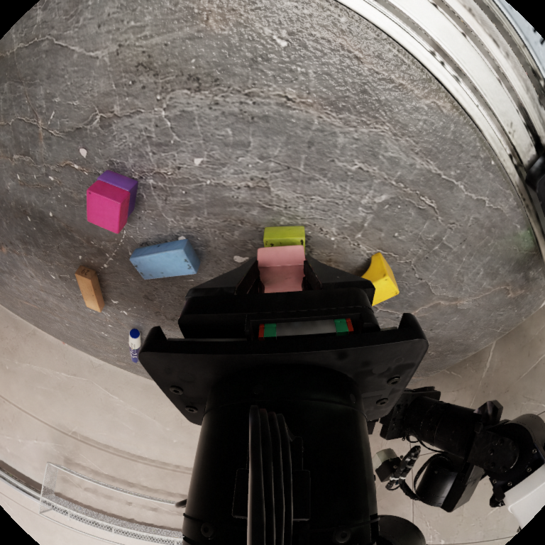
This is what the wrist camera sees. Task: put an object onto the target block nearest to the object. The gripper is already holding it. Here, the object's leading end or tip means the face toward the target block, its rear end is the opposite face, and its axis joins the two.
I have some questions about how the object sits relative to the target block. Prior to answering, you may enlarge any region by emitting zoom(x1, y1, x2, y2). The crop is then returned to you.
zoom(180, 170, 350, 340)
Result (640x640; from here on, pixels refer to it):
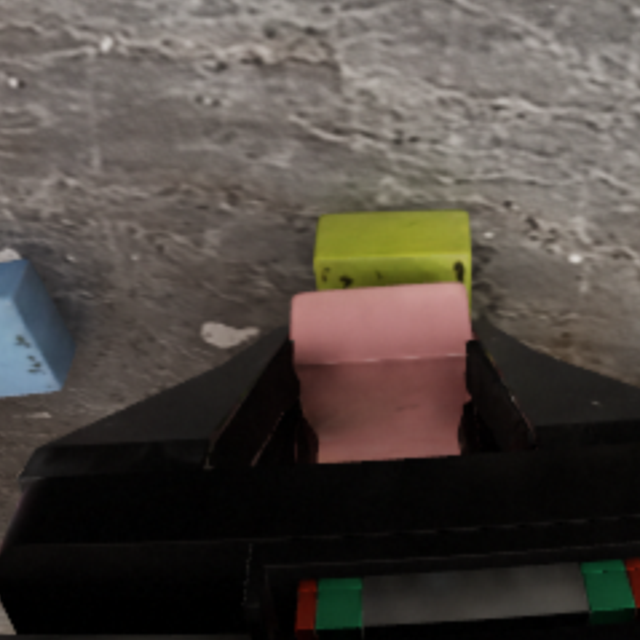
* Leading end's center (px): (387, 378)
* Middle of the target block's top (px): (399, 370)
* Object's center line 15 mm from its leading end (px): (391, 447)
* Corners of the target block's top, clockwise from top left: (310, 258), (472, 253), (470, 461), (341, 463)
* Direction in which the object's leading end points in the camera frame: [-0.02, -0.86, 0.52]
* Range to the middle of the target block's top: 19.4 cm
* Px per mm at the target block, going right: 4.8
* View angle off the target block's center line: 46 degrees
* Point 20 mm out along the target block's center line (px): (397, 444)
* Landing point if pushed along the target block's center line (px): (389, 340)

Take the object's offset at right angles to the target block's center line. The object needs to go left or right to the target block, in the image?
Right

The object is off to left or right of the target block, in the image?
Left

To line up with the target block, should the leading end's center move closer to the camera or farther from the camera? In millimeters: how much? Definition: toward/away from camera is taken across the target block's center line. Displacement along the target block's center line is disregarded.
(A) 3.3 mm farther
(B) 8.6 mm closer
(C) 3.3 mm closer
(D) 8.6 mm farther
D

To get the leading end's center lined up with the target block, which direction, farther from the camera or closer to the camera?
Farther

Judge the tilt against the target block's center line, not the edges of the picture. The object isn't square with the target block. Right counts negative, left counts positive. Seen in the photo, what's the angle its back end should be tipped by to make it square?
4°

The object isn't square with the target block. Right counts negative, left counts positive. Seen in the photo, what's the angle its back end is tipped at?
-4°

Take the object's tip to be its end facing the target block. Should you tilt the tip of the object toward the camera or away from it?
away

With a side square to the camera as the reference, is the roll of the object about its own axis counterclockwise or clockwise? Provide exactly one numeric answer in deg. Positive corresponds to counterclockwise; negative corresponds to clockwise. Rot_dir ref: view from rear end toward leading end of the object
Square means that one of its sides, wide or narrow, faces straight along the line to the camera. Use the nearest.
2

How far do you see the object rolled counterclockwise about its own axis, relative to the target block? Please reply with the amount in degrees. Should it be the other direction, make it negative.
0
